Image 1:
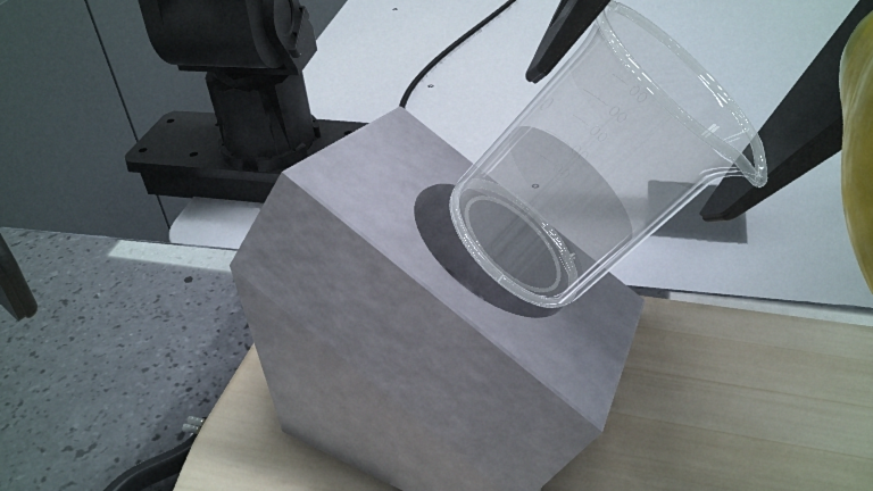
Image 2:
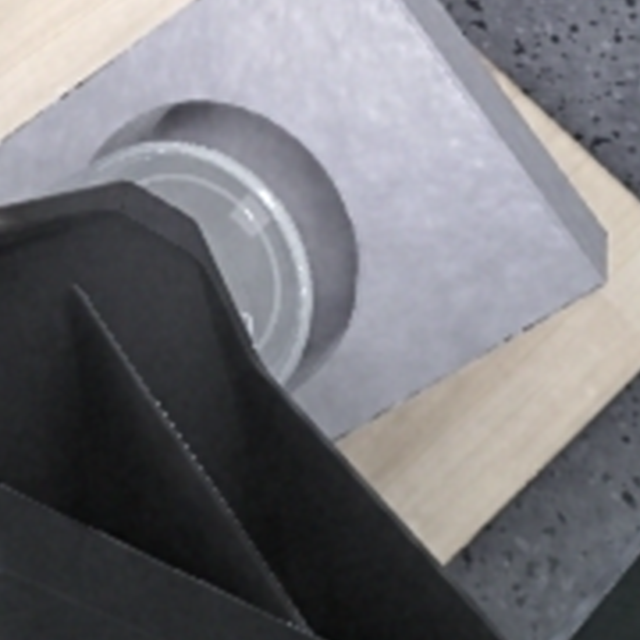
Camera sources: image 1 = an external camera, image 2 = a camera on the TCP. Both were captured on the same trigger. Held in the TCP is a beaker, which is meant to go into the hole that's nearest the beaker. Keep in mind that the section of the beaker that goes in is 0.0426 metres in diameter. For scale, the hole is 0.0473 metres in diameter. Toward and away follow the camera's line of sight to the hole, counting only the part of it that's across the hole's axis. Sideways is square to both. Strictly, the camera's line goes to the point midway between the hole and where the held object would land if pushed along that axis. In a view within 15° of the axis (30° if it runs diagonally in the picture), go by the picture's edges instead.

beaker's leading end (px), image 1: (511, 245)
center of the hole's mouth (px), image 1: (492, 246)
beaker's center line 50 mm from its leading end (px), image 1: (652, 107)
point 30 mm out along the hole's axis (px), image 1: (561, 161)
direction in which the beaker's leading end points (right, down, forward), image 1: [-0.59, 0.62, 0.52]
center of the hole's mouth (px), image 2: (207, 252)
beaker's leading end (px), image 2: (185, 273)
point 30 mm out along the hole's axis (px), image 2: (140, 306)
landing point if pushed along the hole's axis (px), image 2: (192, 267)
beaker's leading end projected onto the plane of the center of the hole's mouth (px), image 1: (503, 254)

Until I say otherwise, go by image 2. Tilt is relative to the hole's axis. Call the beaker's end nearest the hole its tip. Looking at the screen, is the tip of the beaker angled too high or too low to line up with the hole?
Too high

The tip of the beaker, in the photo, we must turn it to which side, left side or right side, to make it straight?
left

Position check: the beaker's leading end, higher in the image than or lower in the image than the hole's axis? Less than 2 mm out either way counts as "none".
lower

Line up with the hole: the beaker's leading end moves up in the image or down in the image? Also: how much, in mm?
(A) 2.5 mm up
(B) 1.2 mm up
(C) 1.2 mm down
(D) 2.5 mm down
A

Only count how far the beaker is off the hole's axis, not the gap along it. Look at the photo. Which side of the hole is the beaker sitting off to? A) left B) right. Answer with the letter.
A

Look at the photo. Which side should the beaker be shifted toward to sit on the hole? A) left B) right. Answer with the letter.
B
